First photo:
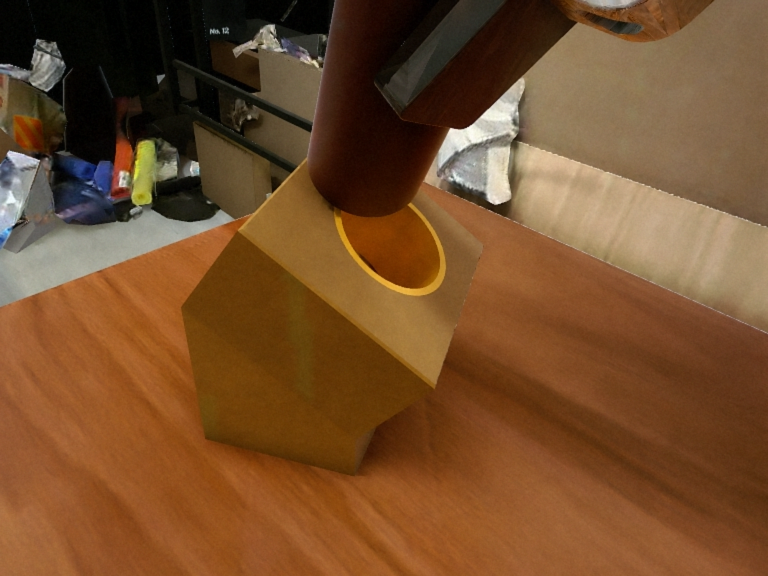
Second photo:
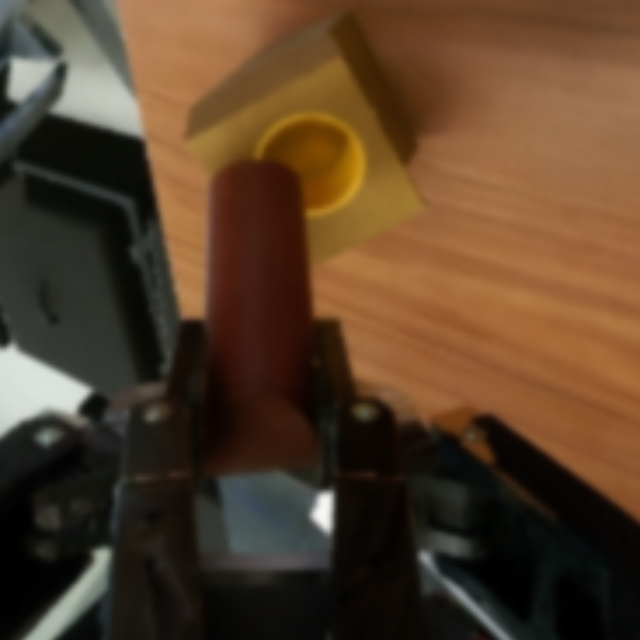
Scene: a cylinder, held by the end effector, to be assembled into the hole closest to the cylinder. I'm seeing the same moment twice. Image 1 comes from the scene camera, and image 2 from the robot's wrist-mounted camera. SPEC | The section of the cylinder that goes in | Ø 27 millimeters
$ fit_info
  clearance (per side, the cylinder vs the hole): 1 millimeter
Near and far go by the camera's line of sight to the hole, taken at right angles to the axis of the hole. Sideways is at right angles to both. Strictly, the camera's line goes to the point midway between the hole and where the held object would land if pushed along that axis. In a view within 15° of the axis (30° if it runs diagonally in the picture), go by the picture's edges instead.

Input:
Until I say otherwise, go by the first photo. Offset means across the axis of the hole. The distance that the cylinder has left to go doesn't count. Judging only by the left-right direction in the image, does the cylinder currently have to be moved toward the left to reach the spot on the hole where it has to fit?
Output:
No
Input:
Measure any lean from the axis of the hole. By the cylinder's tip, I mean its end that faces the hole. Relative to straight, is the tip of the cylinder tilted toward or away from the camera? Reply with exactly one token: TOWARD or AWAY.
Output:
AWAY
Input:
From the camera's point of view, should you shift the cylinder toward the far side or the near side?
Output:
The near side
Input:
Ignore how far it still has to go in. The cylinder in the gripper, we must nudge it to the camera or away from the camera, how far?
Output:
To the camera, 2.8 mm.
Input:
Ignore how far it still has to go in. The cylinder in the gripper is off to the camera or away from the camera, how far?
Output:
Away from the camera, 2.8 mm.
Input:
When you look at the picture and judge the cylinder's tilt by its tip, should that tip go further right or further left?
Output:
The tip should go further left.
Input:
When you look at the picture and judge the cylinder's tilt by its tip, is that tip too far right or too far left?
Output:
The tip is too far right.
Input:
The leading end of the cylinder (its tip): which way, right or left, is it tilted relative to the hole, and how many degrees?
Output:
Right, 11°
